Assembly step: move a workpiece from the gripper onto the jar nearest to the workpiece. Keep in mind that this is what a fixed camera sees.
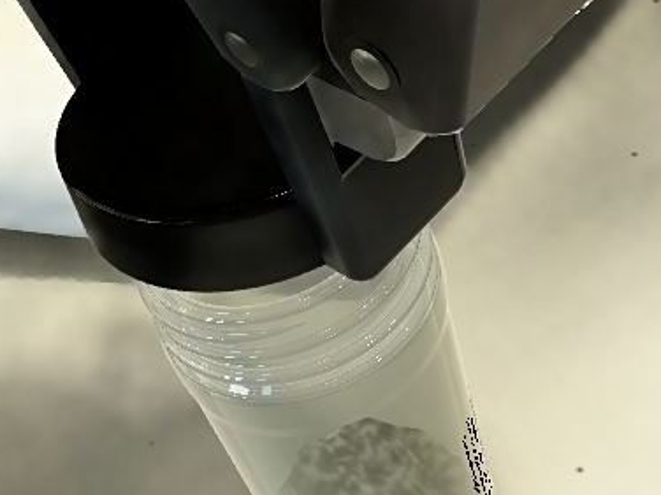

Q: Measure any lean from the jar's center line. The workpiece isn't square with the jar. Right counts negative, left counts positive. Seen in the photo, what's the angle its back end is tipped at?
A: -5.3°
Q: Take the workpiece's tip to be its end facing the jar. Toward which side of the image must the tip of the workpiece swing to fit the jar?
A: Right
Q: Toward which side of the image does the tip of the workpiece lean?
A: Left
